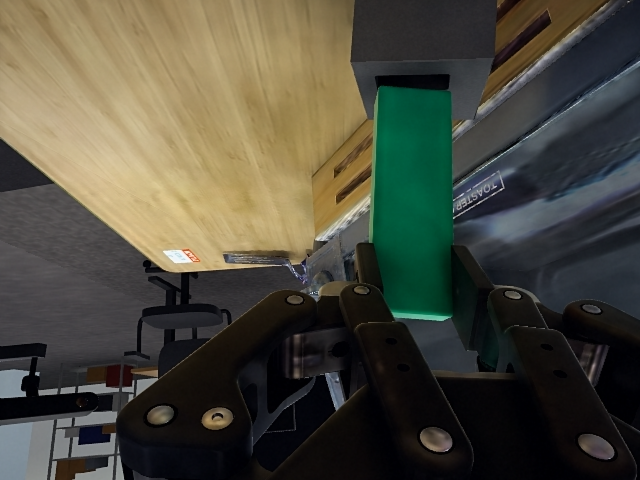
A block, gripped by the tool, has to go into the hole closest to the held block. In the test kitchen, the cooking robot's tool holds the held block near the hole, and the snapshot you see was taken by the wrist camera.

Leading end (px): [411, 97]
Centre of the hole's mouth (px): [412, 82]
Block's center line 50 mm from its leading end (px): [410, 210]
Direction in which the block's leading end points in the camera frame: [0.07, -0.96, 0.29]
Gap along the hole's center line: 8 mm
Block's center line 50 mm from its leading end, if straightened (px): [404, 216]
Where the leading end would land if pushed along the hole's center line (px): [412, 78]

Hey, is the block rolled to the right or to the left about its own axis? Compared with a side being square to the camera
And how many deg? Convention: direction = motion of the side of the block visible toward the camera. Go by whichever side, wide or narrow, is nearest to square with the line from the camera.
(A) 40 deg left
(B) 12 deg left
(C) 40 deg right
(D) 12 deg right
D

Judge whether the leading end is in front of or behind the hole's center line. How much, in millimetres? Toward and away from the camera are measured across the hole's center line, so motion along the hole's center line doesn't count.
In front, 4 mm

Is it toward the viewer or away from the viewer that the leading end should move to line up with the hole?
Away

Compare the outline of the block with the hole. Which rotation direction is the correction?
Counterclockwise

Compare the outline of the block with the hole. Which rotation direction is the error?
Clockwise

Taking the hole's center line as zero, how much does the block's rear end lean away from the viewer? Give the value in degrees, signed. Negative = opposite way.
-11

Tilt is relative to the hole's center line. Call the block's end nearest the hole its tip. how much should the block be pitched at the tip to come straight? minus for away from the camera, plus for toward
+11°

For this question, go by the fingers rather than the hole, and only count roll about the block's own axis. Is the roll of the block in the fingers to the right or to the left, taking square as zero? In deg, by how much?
Right, 2 deg
